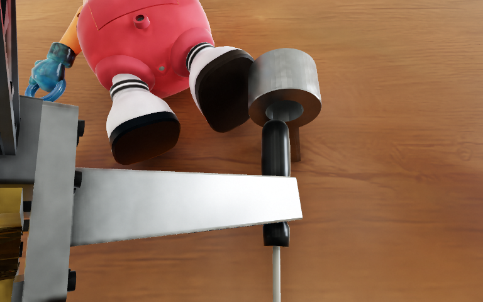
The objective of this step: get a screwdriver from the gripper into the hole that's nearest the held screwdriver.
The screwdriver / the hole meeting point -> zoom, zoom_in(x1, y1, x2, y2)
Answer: zoom_in(210, 50, 340, 180)
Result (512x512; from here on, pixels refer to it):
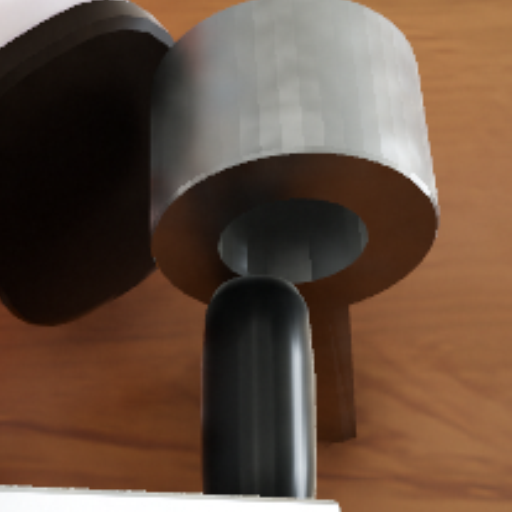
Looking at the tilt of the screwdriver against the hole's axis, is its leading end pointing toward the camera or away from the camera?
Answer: Toward
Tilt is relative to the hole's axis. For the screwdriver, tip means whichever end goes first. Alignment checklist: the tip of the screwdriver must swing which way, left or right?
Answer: left
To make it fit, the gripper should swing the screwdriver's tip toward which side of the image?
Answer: Left
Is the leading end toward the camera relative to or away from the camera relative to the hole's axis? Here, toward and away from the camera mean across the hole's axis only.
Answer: Away
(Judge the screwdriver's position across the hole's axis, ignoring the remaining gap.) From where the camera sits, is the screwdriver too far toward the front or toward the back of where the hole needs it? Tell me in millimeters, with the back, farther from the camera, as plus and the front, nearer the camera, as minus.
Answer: +8.6 mm
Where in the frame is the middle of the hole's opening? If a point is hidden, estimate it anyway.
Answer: (292, 244)
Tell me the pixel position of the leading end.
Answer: (256, 288)
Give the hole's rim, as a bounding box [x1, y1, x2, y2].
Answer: [217, 198, 368, 284]
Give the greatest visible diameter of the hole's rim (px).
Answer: 151 px
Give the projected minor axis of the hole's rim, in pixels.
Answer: 85 px
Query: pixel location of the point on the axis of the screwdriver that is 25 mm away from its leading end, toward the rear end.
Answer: (257, 450)
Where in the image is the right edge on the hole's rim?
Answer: (368, 237)
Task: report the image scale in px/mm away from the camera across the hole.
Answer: 4.2
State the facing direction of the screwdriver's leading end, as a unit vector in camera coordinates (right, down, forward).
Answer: [0.04, -0.91, 0.40]
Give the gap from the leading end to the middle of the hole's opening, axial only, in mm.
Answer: 1.2 mm
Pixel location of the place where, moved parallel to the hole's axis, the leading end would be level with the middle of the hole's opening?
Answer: (255, 281)
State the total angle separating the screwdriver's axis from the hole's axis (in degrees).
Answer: 3°
